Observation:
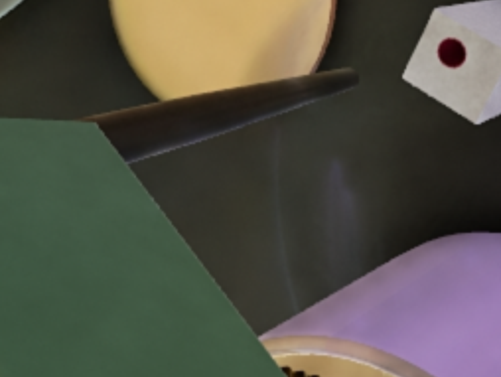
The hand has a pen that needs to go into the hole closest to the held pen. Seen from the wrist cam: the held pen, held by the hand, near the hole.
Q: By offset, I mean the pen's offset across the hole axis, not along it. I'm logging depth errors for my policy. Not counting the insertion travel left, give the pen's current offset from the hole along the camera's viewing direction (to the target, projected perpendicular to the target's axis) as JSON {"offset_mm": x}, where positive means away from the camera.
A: {"offset_mm": 6.4}

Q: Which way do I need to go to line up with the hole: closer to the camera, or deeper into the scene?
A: Closer to the camera.
